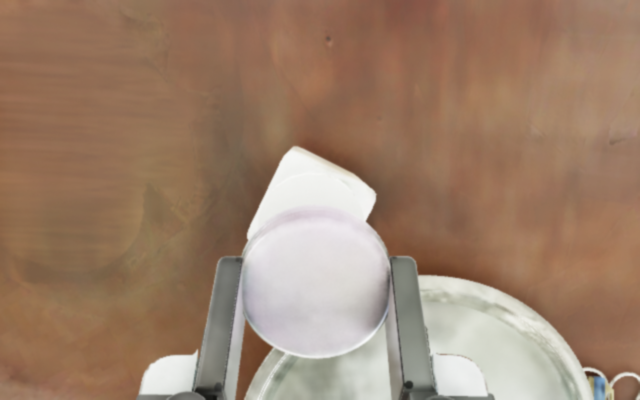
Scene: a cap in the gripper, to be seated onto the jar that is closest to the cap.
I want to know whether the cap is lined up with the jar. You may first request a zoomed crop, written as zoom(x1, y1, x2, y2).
zoom(120, 140, 380, 400)
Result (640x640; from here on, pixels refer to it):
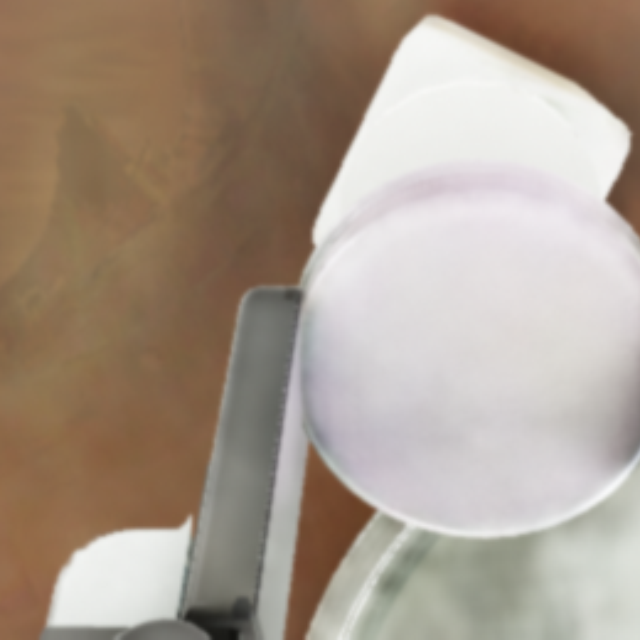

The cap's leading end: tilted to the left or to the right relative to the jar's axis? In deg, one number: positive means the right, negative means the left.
0.1

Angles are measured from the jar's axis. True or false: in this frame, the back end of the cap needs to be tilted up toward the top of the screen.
True

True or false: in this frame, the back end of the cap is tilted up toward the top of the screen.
False

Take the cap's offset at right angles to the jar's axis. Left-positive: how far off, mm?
-1.0 mm

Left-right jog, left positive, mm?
1.0 mm

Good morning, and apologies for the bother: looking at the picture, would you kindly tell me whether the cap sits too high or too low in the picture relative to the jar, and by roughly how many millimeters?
Too low, by 8.0 mm

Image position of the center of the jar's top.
(471, 216)

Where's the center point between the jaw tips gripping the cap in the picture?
(482, 320)

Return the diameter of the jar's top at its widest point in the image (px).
266 px

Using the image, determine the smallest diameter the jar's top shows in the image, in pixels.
258 px

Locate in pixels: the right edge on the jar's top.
(604, 216)

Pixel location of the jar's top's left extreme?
(337, 217)

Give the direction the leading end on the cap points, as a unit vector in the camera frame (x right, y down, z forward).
[-0.02, -0.27, 0.96]

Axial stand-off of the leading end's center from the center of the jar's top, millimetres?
Can't tell exactly when looking along the axis: probably 29 to 48 mm. A side view would help.

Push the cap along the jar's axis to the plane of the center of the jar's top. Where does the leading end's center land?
(478, 270)
